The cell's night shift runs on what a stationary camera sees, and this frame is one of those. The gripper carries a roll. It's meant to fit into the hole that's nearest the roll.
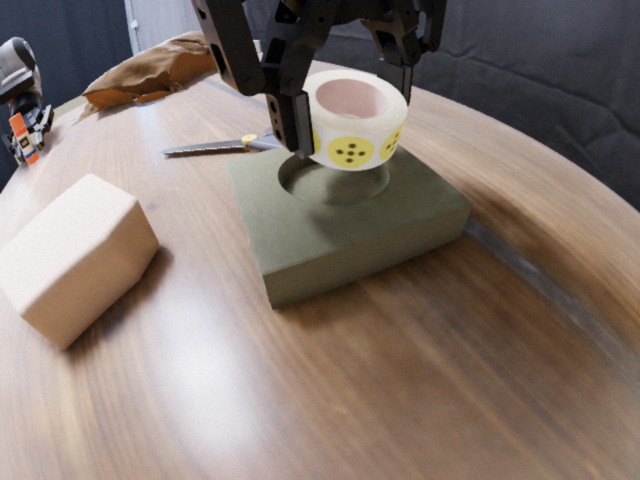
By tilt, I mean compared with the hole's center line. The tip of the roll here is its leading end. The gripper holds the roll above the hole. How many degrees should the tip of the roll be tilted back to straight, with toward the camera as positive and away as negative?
+18°
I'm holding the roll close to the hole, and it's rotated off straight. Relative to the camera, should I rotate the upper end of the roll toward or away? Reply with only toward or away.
away
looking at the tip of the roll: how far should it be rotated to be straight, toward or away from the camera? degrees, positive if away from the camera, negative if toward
-18°
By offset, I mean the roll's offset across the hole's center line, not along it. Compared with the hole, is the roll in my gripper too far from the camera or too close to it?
It's too far from the camera.
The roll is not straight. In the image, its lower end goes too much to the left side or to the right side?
left
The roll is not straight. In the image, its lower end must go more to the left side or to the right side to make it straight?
right
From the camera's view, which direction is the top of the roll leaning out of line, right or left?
Right
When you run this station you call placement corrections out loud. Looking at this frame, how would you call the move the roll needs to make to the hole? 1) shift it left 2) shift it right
1
